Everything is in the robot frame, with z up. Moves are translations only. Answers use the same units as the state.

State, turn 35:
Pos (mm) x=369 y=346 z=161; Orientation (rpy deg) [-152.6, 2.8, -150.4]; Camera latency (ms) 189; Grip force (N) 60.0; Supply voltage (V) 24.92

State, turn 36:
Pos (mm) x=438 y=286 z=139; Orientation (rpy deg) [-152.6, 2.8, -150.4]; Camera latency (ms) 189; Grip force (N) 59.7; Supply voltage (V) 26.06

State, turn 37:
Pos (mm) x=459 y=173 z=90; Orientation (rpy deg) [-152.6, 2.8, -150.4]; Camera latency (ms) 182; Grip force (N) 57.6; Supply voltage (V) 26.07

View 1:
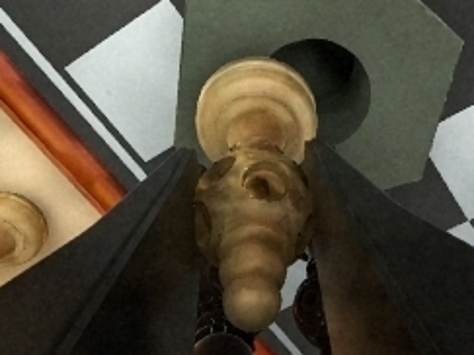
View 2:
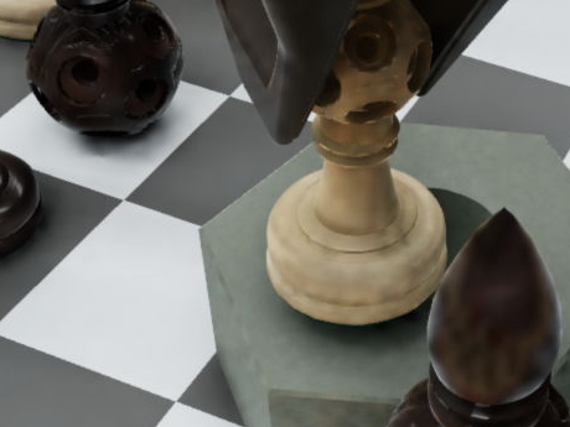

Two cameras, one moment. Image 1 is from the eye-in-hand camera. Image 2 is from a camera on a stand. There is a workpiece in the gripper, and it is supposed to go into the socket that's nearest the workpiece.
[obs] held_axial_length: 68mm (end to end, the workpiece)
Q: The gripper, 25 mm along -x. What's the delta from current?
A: x=-25 y=0 z=0
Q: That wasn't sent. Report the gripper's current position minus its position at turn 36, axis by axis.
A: x=21 y=-113 z=-49
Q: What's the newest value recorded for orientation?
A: [-152.6, 2.8, -150.4]
